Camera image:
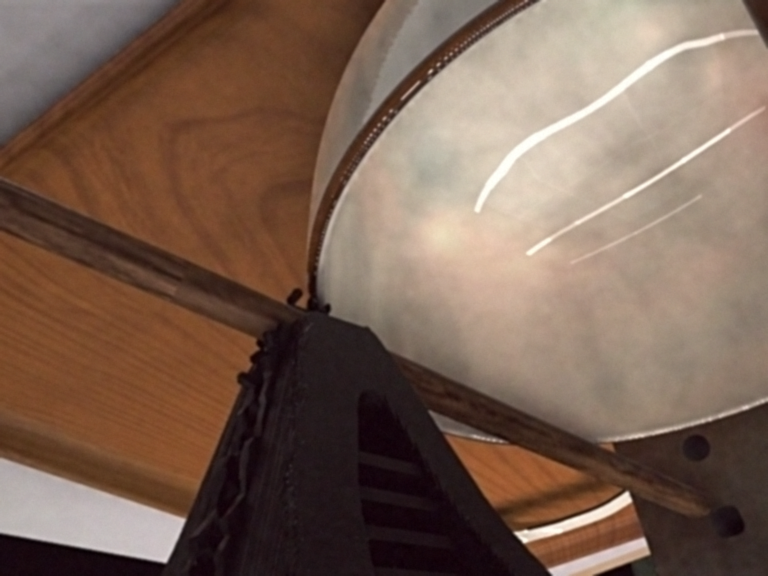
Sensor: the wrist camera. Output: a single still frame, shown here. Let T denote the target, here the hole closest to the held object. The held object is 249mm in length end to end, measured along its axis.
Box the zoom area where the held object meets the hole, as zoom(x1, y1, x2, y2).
zoom(638, 446, 768, 576)
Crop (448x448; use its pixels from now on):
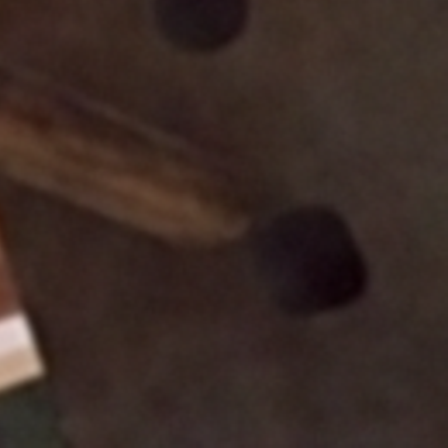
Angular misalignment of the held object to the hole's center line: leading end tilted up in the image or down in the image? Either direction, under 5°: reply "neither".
neither
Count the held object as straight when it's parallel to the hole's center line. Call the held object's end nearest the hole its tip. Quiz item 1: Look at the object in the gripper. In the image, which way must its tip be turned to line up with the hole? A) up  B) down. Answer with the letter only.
B
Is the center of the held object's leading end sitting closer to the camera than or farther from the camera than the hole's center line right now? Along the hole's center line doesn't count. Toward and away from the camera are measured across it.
Farther
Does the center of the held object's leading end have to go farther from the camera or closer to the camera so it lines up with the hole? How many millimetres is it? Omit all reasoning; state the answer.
4.9 mm closer
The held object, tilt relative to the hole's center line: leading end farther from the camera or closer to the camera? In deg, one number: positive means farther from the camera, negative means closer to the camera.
-2
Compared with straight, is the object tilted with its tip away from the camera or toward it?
It's tilted with its tip toward the camera.
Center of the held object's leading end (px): [210, 206]
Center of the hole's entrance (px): [307, 260]
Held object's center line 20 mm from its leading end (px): [86, 152]
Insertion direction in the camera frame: [0.66, 0.40, 0.64]
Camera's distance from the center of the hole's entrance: 21.7 cm
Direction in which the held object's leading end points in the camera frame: [0.70, 0.37, 0.61]
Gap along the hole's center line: 7.7 mm
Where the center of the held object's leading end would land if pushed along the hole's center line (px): [248, 227]
